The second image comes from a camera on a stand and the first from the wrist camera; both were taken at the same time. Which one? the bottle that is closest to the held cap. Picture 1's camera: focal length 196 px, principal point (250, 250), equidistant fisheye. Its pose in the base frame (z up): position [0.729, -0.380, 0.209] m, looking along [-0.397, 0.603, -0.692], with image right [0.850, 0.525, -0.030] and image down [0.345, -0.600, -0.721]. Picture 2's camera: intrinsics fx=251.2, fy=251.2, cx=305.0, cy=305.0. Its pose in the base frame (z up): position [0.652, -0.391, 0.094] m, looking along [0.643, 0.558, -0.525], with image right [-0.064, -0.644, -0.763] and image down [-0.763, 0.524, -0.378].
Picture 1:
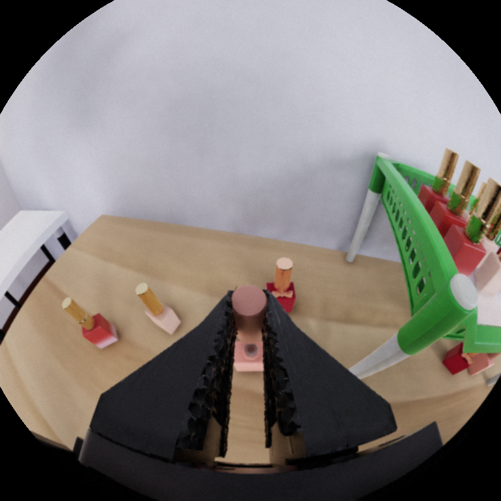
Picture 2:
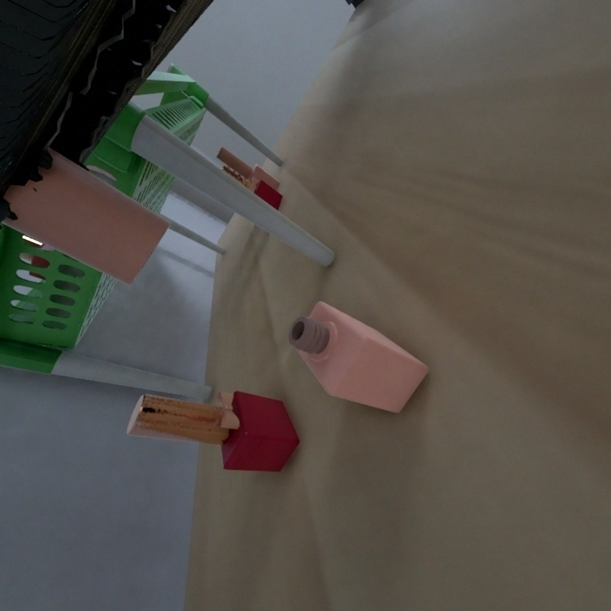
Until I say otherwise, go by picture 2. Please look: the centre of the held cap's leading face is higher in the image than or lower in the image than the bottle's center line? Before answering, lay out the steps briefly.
Leading end at (151, 254), bottle at (297, 330)
Gap along the axis ≈ 45.6 mm
Pushed straight on, it lands at (301, 321)
Its miss has a component of 10.0 px up in the image
Scale that way ≈ 3.06 px/mm
Offset = 10.0 / 3.06 = 3.3 mm
Answer: Higher

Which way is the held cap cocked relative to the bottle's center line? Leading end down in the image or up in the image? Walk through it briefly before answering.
Leading end at (151, 254)
20 mm back along its center line: (43, 194)
If it were straight, that would be at (37, 203)
The difference has a component of 10.8 px up in the image
At about 5.23 px/mm, that's 10.8 / 5.23 = 2.1 mm
Its rear end leans asin(2.1 / 20) = 6° that way, so its leading end points down in the image
Answer: Down
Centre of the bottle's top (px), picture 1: (250, 348)
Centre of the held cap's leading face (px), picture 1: (250, 330)
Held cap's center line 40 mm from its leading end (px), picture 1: (248, 304)
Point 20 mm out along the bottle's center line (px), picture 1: (250, 340)
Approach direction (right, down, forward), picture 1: [0.03, 0.72, 0.69]
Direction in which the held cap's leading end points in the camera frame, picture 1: [0.01, 0.65, 0.76]
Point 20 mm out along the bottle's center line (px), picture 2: (243, 307)
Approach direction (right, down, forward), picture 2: [0.76, 0.38, 0.52]
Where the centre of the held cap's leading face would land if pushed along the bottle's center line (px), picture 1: (252, 351)

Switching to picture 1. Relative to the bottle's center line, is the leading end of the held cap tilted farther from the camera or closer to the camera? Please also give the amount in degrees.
Farther, 6 deg

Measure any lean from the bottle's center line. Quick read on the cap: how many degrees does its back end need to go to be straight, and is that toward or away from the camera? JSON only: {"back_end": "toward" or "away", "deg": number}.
{"back_end": "away", "deg": 6}
